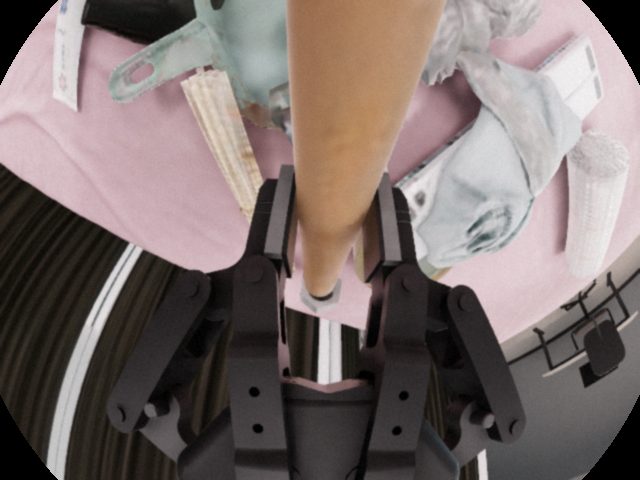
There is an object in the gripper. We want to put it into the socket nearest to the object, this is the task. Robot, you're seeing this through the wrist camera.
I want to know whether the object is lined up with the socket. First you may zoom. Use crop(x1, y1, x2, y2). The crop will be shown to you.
crop(270, 220, 380, 330)
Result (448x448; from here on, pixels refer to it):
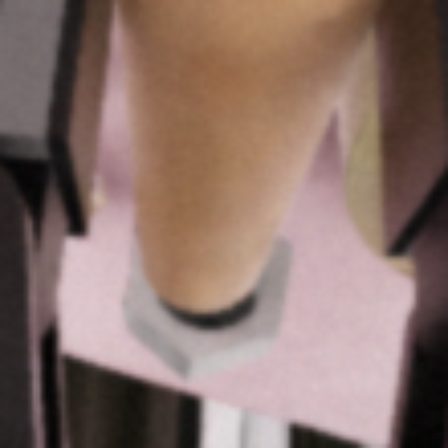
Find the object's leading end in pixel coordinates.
[201, 253]
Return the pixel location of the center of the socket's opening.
[209, 274]
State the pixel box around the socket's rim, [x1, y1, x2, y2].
[152, 220, 266, 329]
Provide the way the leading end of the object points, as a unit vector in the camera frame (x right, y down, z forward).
[-0.04, 0.39, 0.92]
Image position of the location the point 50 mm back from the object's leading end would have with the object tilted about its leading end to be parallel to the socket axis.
[218, 172]
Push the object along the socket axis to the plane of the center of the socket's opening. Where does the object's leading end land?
[196, 280]
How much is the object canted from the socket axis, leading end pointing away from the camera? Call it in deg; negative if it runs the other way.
3.3
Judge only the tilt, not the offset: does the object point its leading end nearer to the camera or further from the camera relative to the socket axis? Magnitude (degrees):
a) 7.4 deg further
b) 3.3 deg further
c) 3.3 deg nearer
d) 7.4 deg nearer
b
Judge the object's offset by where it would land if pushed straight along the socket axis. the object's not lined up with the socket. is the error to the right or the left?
to the left
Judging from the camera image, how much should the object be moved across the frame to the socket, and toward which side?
2.8 mm toward the right
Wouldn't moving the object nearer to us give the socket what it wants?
No
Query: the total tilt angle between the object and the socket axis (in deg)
3.3 deg
